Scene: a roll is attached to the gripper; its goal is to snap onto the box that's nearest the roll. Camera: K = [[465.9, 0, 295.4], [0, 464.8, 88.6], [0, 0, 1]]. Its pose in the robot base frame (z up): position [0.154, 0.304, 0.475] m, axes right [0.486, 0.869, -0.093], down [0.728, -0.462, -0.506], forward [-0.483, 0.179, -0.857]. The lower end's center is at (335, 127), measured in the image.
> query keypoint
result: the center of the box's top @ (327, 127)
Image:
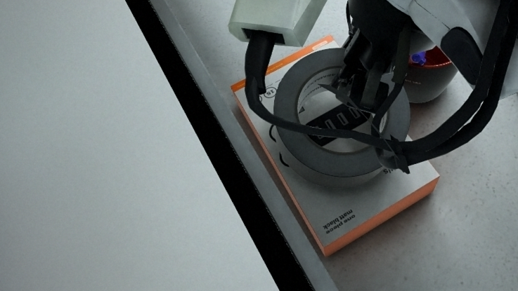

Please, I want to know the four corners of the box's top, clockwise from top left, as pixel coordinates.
(229, 85), (330, 34), (441, 176), (323, 247)

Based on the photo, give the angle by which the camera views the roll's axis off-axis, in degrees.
19

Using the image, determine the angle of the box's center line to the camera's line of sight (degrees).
26

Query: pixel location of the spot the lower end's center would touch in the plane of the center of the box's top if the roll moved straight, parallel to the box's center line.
(335, 133)

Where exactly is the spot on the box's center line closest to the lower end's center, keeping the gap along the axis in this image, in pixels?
(326, 120)

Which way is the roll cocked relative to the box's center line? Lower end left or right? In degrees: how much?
7° left

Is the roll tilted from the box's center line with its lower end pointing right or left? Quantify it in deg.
7° left

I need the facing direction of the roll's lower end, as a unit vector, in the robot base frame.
[-0.18, -0.04, -0.98]

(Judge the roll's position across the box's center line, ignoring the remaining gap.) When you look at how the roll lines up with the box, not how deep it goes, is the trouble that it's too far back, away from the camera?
No

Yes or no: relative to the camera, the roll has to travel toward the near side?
No

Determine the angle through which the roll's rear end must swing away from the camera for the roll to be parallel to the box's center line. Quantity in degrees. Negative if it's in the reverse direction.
8

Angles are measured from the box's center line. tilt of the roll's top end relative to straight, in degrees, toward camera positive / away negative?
+8°

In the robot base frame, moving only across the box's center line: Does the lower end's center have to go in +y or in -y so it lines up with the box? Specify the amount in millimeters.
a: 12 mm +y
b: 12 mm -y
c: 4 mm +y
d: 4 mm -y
d

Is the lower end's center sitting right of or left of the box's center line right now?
Right

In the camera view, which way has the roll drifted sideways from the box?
To the right

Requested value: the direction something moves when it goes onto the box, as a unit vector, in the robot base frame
[0.00, 0.00, -1.00]

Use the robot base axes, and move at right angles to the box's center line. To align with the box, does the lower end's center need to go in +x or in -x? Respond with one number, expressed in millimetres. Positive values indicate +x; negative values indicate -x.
-10

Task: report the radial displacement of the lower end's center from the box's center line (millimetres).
11
